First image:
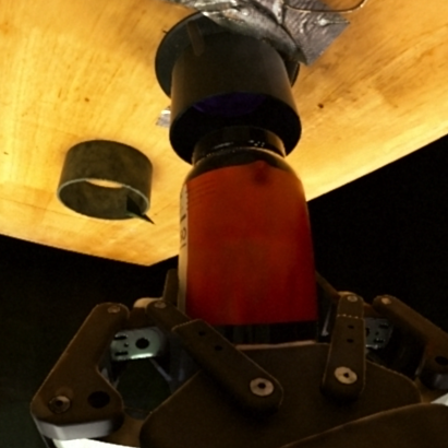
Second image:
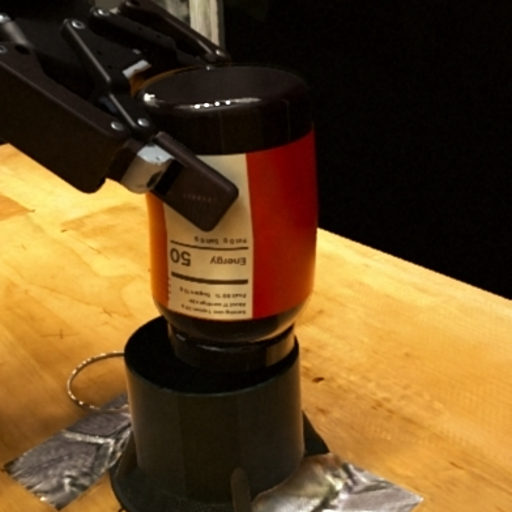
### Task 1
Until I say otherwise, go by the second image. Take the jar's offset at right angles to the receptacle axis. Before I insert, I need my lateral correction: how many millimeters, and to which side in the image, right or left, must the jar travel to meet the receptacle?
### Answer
9.8 mm, left
